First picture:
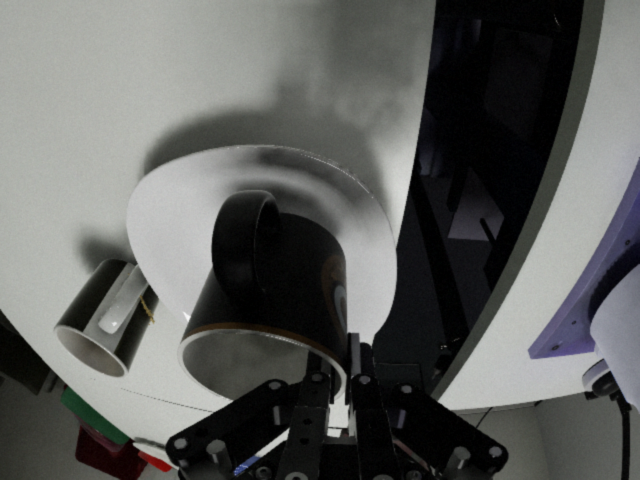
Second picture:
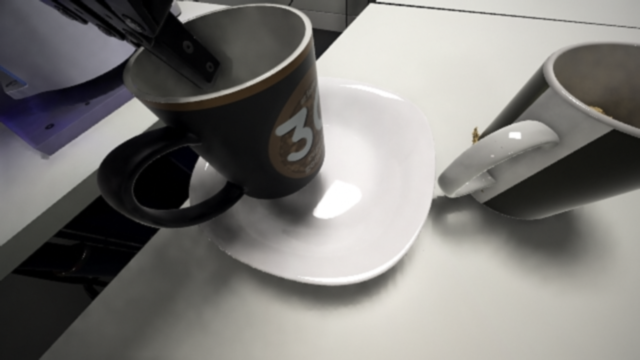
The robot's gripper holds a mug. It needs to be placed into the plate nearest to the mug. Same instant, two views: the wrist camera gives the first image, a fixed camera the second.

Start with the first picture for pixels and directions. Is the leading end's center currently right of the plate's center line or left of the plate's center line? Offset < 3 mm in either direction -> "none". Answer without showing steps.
Right
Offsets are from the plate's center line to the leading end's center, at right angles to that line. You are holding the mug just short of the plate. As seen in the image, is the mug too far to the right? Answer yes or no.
Yes
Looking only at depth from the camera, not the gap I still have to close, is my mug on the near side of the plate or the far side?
It's on the near side.
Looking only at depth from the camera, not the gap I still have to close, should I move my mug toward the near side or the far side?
Toward the far side.
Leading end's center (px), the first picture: (283, 263)
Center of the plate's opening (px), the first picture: (252, 281)
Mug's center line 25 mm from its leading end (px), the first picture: (277, 289)
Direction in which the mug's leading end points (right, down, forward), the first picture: [0.06, -0.62, 0.78]
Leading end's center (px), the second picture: (276, 155)
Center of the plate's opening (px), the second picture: (316, 147)
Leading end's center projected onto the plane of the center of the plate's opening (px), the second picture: (277, 158)
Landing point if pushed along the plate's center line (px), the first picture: (284, 259)
